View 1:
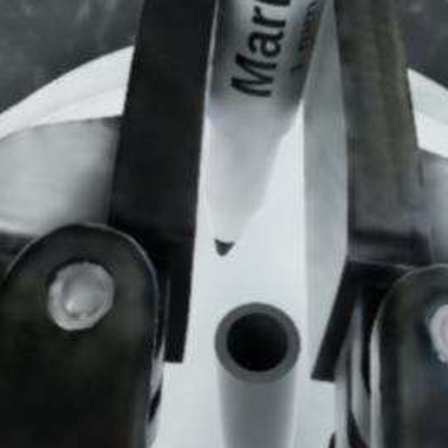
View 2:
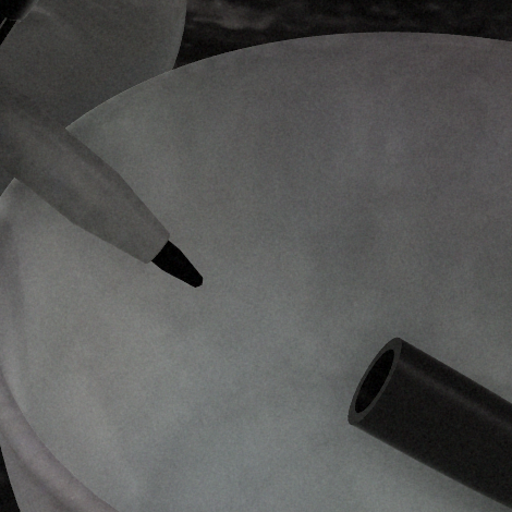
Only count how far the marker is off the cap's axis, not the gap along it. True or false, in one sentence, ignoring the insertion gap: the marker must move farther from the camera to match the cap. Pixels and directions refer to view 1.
True, it must move farther from the camera.
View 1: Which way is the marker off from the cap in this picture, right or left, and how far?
Left, 4.8 mm
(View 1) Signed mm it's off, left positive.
4.8 mm
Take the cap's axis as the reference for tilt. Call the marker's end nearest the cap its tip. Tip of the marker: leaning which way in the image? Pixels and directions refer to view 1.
Left
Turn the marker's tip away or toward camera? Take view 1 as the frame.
toward
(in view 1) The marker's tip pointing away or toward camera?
away
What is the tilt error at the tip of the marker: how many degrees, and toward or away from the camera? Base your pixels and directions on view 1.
7° away from the camera
